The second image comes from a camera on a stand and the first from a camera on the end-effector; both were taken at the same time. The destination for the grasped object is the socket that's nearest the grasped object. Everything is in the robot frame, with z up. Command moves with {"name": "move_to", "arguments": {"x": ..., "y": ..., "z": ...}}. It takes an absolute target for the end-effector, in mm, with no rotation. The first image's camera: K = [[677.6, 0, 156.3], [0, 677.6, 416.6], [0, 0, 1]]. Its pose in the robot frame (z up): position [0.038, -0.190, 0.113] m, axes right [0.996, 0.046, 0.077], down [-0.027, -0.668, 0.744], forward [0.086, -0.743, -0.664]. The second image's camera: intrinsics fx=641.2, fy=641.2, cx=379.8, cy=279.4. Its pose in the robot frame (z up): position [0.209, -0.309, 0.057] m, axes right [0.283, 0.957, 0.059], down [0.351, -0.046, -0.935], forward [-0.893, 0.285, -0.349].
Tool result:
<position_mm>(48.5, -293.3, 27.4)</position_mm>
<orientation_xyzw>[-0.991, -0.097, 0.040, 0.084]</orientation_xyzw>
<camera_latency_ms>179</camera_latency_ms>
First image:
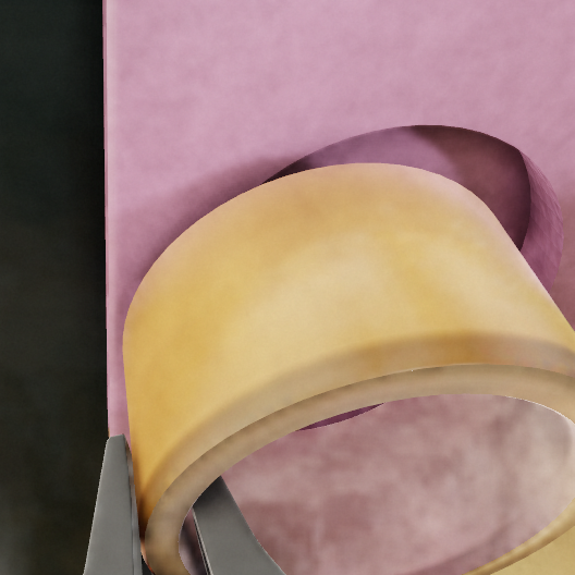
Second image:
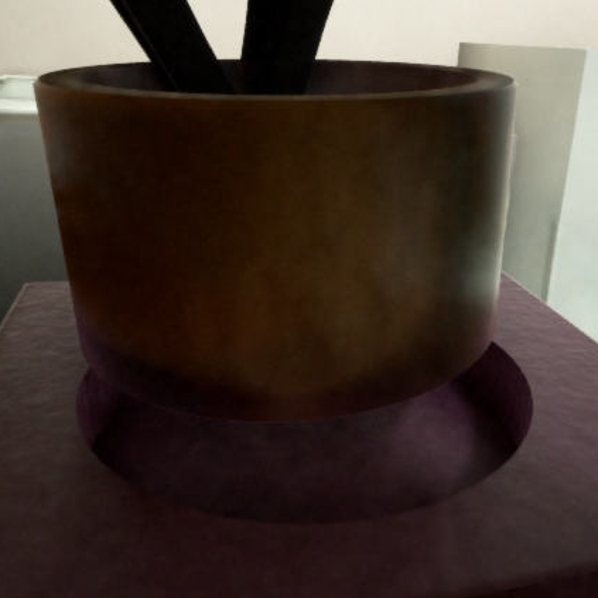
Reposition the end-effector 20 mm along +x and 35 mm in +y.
{"name": "move_to", "arguments": {"x": 68.5, "y": -258.3, "z": 27.4}}
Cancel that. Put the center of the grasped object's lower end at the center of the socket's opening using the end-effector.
{"name": "move_to", "arguments": {"x": 62.6, "y": -292.1, "z": 20.1}}
